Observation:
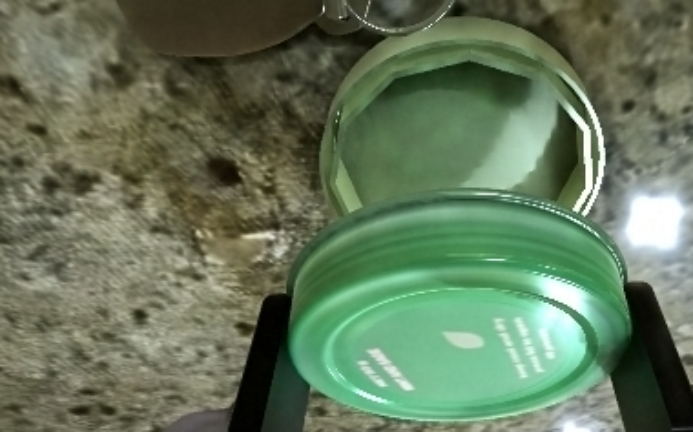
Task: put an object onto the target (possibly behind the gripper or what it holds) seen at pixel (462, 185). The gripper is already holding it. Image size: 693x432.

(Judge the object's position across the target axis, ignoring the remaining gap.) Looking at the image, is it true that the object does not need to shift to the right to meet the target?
No

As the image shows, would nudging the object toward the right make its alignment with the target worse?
No

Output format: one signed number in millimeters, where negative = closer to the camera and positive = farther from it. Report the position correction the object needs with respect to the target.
-11.4

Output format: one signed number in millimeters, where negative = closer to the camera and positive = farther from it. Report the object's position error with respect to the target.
11.4

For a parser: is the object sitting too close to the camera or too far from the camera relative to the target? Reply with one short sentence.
It is too far from the camera.

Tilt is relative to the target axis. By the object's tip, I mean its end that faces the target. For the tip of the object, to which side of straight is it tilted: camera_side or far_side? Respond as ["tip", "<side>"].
["tip", "camera_side"]

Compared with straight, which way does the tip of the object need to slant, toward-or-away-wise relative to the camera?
Away from the camera

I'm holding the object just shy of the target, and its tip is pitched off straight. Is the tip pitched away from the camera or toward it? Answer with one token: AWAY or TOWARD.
TOWARD
